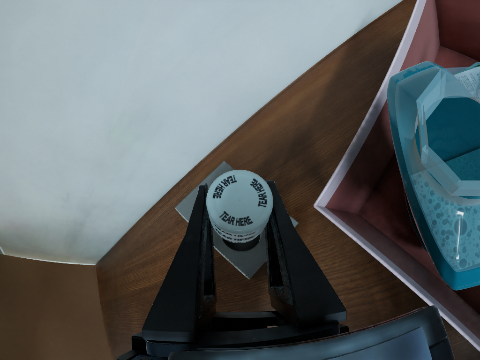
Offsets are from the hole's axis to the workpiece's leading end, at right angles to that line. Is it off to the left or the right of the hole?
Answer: left
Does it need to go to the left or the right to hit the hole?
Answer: right
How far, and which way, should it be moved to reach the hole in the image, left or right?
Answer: 2 mm right
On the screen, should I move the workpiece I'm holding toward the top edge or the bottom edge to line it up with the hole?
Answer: top
